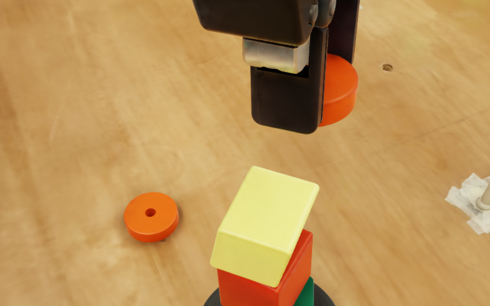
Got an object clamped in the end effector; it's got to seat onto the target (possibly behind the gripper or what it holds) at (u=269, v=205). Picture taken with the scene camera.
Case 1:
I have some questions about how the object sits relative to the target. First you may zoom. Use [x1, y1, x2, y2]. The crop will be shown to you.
[140, 10, 430, 300]
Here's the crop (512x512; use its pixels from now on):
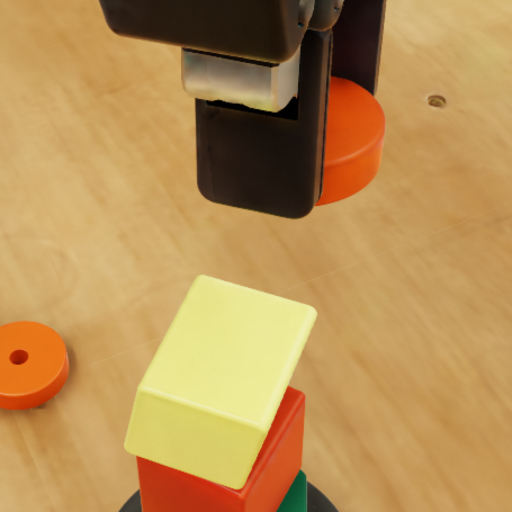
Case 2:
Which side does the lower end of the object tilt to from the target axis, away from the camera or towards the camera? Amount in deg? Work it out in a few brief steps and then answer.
If it were straight, the object would be seen about 48° from end-on
It's seen about 56° from end-on
Its back end leans 56 - 48 = 8° away from the camera, so its lower end points towards the camera
So: towards, 8°
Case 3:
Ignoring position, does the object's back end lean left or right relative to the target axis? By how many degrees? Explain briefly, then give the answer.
Lower end at (287, 156)
10 mm back along its center line: (290, 112)
If it were straight, that would be at (289, 117)
The difference has a component of 1.1 px right
At about 5.25 px/mm, that's 1.1 / 5.25 = 0.2 mm
Its back end leans asin(0.2 / 10) = 1° that way, so its lower end points left
So: right, 1°
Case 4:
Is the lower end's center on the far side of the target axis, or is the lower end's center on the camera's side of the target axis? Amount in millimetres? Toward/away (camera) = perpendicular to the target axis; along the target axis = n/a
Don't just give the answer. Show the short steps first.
Lower end at (287, 156), target at (229, 344)
Gap along the axis ≈ 36.7 mm
Pushed straight on, it lands at (282, 279)
Its miss has a component of 66.4 px away from the camera
Scale that way ≈ 3.56 px/mm
Offset = 66.4 / 3.56 = 18.7 mm
So: far side, 18.7 mm
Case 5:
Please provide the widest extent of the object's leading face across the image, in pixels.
185 px
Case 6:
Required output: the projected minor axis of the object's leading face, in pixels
102 px
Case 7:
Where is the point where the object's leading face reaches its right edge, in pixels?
(380, 159)
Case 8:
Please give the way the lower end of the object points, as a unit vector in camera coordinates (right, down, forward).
[0.00, 0.78, 0.63]
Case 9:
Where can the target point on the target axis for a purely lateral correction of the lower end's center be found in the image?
(228, 222)
